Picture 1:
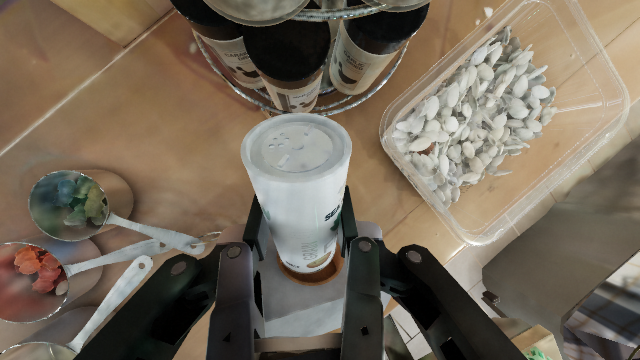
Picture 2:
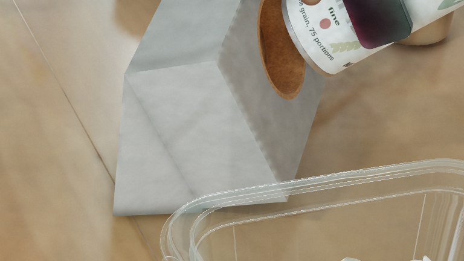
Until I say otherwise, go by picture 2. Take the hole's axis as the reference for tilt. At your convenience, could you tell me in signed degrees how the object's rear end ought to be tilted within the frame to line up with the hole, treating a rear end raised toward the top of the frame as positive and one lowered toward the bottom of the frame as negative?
-19°
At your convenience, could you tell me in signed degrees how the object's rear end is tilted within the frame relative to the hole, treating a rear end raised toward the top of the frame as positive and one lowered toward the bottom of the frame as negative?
+19°
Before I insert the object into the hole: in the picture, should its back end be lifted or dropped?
Dropped
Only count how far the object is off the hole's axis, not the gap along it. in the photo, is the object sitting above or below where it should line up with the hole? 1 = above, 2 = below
1
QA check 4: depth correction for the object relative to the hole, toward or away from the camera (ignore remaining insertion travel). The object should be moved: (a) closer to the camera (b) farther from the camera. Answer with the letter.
a
